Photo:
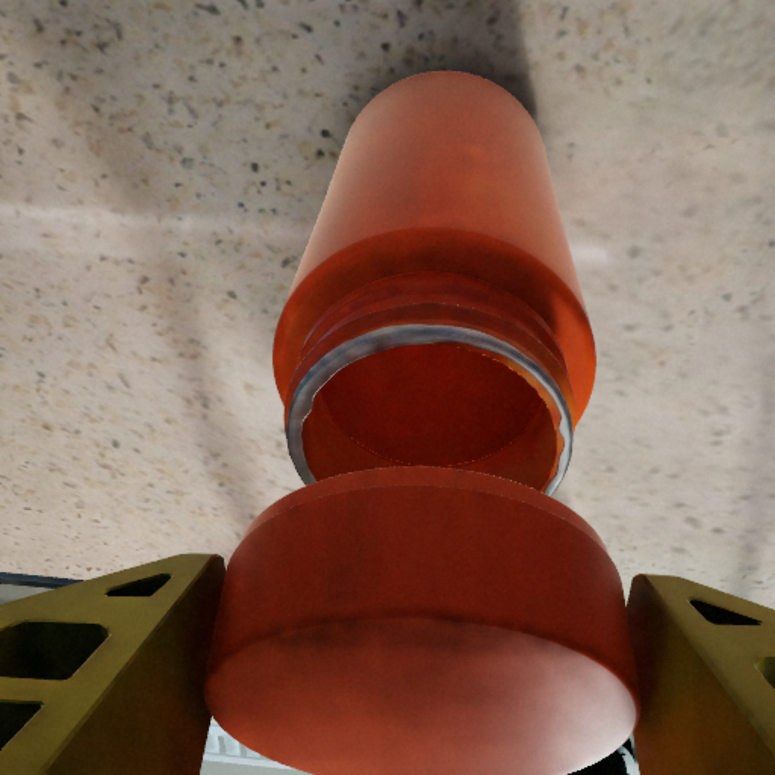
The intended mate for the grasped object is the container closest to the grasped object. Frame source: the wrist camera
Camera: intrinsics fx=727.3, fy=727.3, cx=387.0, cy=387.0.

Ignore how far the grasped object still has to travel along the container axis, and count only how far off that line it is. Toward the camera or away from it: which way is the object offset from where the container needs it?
Away
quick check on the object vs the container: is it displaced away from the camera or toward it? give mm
away from the camera, 10.0 mm
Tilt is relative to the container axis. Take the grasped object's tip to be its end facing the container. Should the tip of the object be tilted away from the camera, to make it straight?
Yes
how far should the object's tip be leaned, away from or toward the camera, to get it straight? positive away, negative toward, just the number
+6.8°
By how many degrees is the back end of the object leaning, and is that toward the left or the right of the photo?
1.6°, toward the right.
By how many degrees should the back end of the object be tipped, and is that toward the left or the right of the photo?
1.6°, toward the left.
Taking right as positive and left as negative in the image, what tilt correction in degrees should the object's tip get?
1.6°
